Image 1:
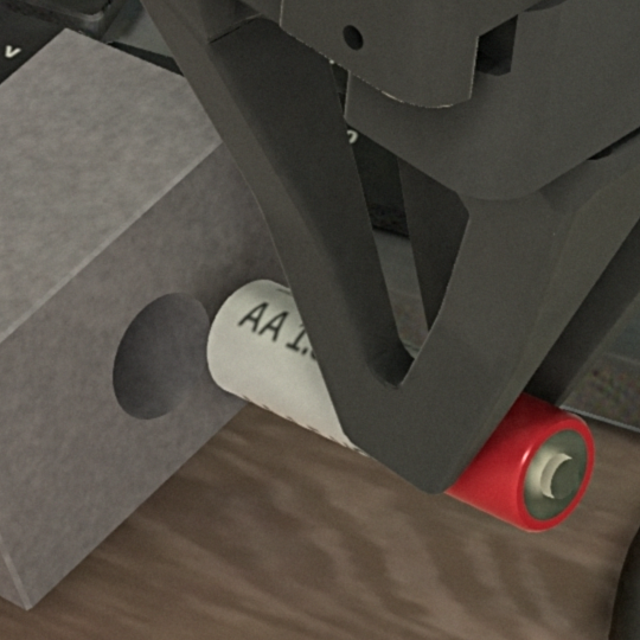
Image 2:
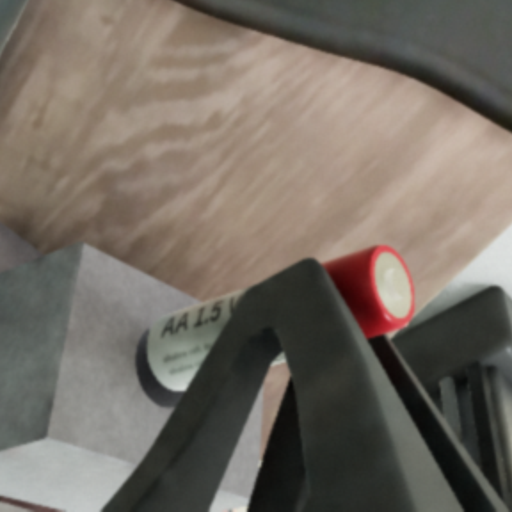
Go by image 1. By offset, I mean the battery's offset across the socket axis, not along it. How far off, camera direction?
2.2 mm too far from the camera.
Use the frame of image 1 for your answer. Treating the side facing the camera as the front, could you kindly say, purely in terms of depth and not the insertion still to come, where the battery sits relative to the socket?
Behind it
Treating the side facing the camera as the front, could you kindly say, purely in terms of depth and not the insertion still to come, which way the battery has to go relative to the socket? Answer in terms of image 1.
Toward the front
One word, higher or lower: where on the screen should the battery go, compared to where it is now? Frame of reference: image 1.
lower
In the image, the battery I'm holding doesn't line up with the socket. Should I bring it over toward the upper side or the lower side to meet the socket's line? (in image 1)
lower
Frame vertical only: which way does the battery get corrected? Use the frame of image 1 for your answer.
Toward the bottom
